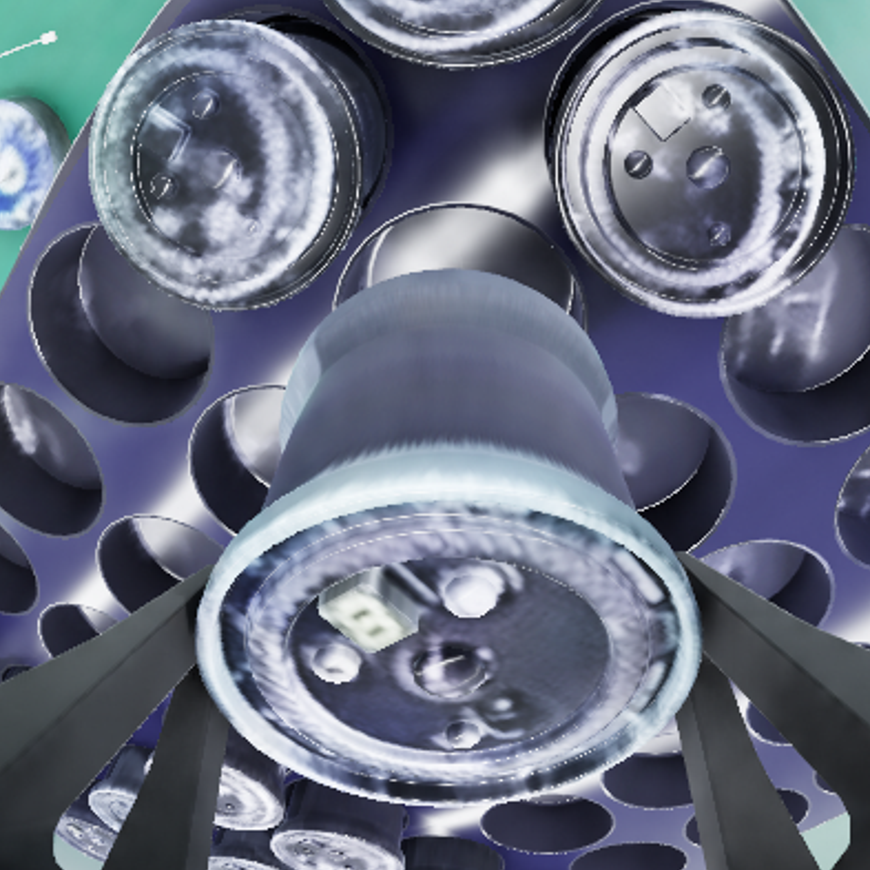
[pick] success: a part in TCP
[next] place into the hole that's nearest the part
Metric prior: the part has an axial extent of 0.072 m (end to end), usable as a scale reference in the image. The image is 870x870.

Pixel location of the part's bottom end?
(448, 419)
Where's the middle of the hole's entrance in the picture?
(459, 328)
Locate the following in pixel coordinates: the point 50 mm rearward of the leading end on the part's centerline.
(448, 581)
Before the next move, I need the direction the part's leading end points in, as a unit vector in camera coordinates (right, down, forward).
[-0.01, -0.50, 0.86]
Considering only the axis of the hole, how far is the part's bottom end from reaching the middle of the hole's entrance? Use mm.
58.9 mm
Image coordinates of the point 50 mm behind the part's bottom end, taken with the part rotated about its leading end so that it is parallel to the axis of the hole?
(419, 577)
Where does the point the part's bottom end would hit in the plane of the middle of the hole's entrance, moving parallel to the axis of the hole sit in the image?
(468, 315)
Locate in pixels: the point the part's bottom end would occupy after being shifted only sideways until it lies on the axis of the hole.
(437, 435)
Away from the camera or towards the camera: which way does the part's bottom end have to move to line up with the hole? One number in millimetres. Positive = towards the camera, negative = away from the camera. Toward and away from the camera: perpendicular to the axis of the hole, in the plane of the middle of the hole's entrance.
-4.6
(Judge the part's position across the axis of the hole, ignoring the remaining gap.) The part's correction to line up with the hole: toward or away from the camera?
Away
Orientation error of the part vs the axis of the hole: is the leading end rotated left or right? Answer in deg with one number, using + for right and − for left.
-5
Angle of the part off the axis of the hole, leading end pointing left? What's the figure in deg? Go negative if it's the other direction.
+5
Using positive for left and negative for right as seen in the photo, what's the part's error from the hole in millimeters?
-1.8 mm
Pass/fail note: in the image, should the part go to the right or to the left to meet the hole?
To the left
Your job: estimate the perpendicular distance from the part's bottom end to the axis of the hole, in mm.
5.0 mm
